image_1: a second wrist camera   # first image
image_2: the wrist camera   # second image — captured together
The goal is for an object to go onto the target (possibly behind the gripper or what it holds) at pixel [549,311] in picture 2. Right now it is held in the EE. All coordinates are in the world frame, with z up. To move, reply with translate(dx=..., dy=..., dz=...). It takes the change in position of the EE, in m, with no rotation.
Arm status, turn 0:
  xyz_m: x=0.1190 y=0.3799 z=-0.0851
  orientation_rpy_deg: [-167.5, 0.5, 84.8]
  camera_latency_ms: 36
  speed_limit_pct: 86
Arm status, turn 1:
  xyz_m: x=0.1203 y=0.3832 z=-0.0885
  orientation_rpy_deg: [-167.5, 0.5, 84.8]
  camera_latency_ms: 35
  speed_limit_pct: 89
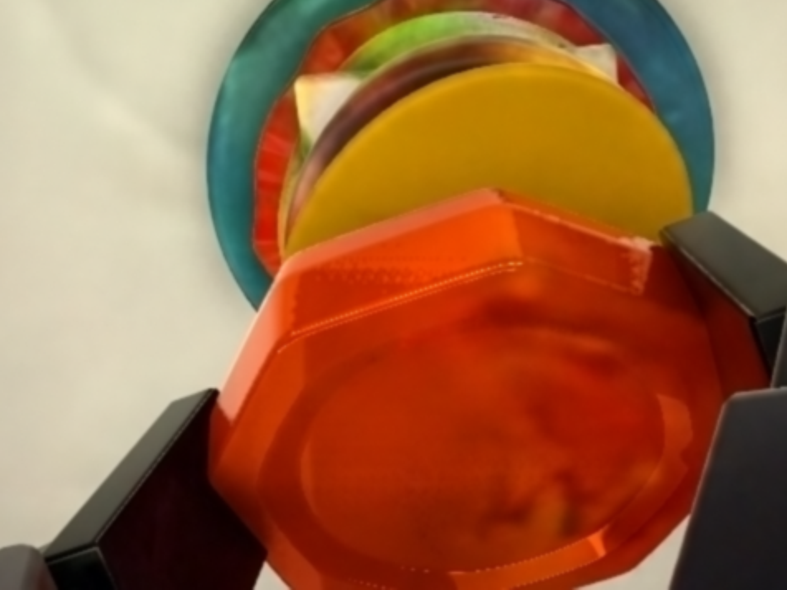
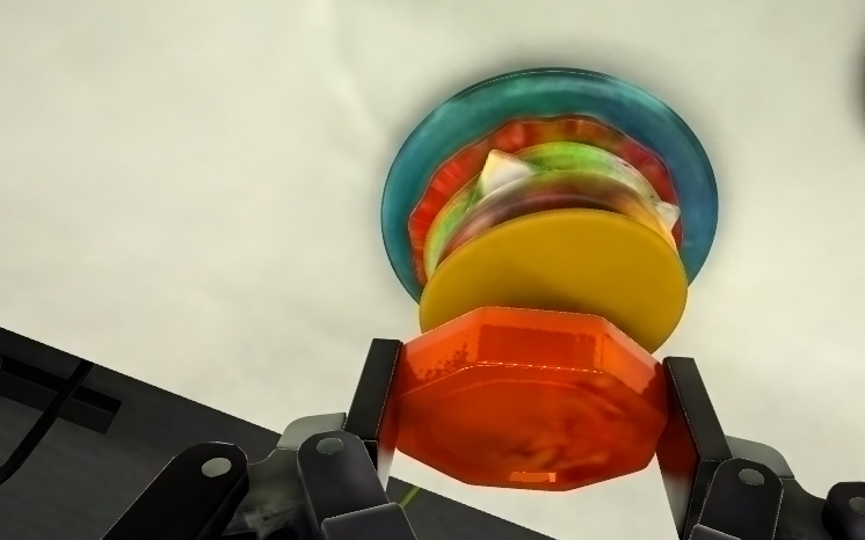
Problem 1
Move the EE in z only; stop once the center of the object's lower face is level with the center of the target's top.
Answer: translate(dx=0.0000, dy=0.0000, dz=-0.0210)
